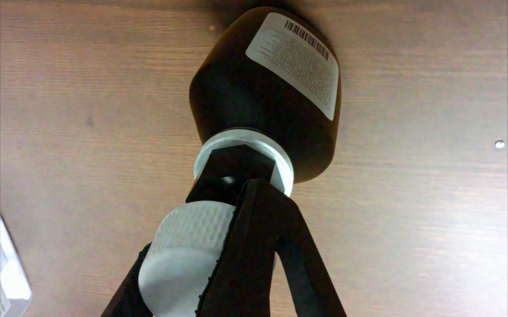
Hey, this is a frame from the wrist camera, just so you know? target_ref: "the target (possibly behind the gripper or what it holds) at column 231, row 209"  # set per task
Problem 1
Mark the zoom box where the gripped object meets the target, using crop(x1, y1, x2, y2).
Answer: crop(100, 100, 310, 310)
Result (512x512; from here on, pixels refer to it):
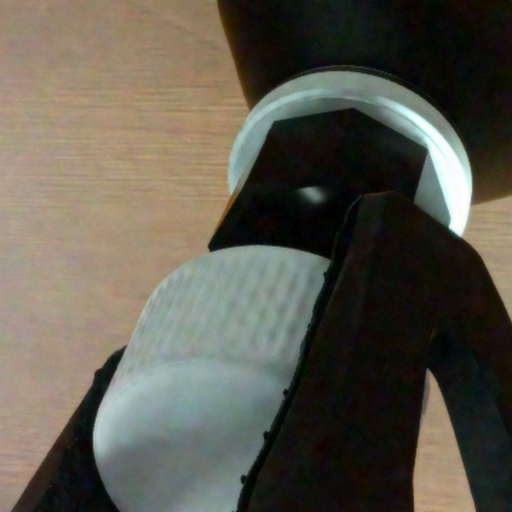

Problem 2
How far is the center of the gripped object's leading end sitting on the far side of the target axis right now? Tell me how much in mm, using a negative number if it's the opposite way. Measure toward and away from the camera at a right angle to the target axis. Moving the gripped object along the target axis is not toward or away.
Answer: 2.8

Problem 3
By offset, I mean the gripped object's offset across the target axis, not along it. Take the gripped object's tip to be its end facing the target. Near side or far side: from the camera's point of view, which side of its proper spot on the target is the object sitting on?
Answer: Far side
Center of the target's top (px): (320, 267)
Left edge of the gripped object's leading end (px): (141, 316)
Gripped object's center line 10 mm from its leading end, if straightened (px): (257, 434)

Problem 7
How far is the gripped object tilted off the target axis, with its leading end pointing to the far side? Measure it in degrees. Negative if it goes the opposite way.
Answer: 1.2
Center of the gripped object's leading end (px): (282, 366)
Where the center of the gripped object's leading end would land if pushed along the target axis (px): (311, 284)
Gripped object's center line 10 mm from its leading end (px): (258, 433)
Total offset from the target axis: 2.8 mm
